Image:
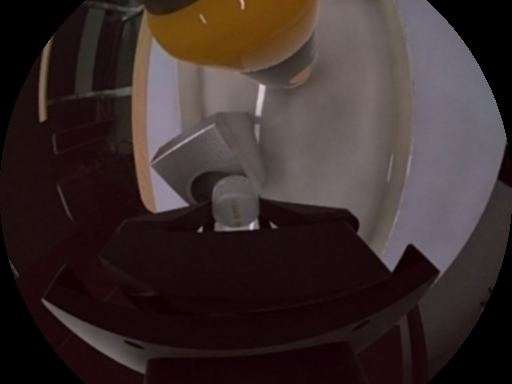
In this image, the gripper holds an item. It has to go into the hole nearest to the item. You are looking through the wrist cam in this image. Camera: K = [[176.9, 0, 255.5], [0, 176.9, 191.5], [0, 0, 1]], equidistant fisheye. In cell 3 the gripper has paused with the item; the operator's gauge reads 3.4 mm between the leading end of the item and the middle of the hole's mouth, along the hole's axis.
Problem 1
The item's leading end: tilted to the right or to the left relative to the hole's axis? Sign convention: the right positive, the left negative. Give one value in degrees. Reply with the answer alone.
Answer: +1
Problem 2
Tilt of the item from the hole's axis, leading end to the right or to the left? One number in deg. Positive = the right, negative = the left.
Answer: +1
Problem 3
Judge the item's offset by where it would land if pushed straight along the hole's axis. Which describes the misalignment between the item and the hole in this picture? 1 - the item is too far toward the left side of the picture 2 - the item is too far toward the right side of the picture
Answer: 2
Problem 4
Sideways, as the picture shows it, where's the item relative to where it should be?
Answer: Too far right
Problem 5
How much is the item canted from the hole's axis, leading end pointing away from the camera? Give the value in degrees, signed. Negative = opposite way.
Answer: +4
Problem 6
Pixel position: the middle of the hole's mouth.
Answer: [215, 191]
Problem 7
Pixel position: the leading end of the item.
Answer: [235, 193]
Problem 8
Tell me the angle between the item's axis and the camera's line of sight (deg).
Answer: 39
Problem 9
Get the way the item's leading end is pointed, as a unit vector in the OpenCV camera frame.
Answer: [-0.12, -0.62, 0.78]
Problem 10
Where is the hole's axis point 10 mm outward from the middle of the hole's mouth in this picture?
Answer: [215, 201]
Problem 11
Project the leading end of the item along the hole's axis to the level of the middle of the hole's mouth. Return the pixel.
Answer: [234, 190]
